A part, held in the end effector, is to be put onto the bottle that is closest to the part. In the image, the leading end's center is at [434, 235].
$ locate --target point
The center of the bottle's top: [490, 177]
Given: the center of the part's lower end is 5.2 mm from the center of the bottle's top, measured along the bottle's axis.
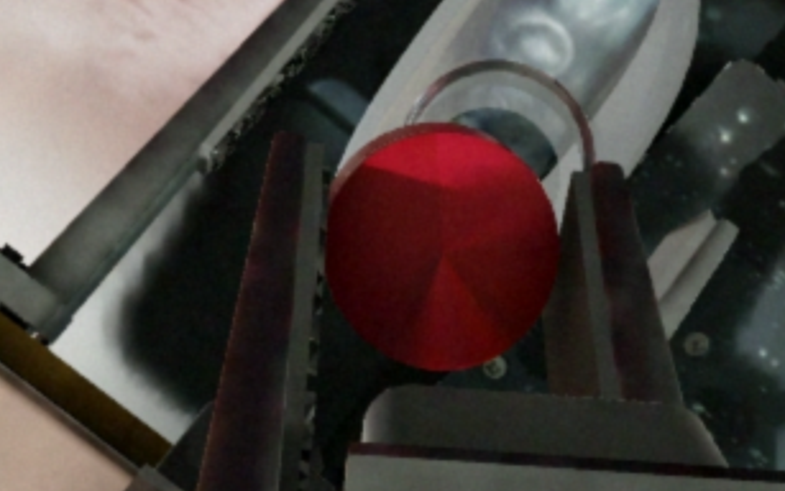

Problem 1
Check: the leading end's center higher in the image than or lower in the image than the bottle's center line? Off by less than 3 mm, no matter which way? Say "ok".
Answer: Lower
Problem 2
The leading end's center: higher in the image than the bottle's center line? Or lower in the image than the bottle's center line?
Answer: Lower
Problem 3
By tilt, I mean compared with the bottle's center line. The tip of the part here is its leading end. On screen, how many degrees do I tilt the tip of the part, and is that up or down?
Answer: 4°, up
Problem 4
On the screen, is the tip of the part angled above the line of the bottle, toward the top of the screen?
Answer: No
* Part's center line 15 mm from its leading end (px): [442, 250]
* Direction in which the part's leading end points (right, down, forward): [-0.12, -0.14, 0.98]
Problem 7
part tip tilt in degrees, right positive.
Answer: -8
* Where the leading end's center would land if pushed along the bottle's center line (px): [438, 228]
